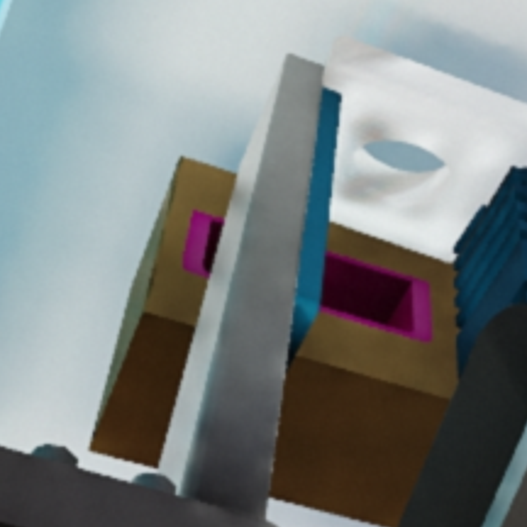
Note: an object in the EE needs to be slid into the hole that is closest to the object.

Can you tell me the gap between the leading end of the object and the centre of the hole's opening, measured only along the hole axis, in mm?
18 mm

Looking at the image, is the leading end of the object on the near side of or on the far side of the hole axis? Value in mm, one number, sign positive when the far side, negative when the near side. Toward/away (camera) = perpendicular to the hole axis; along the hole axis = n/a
-3

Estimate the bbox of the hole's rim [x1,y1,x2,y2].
[201, 219, 414, 334]

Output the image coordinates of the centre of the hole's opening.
[311, 276]

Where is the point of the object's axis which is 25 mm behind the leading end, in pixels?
[431, 109]

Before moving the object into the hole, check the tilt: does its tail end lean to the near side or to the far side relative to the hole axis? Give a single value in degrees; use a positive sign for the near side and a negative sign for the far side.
+6

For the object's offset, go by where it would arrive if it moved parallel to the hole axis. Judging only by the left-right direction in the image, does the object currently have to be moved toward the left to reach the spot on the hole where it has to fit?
Yes

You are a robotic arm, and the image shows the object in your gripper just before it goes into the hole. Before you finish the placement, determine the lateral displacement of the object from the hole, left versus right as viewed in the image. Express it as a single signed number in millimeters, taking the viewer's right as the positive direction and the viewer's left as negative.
+4 mm

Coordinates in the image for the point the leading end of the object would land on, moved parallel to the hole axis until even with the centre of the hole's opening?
[327, 296]

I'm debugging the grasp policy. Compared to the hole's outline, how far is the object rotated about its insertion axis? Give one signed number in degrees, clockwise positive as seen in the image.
3°

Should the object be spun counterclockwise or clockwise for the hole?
Counterclockwise

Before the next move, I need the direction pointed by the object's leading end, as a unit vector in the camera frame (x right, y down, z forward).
[-0.34, 0.67, 0.66]

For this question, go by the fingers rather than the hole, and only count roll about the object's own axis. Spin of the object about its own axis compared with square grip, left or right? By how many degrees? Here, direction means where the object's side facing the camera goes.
Left, 2°

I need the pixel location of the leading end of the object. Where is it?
[368, 220]
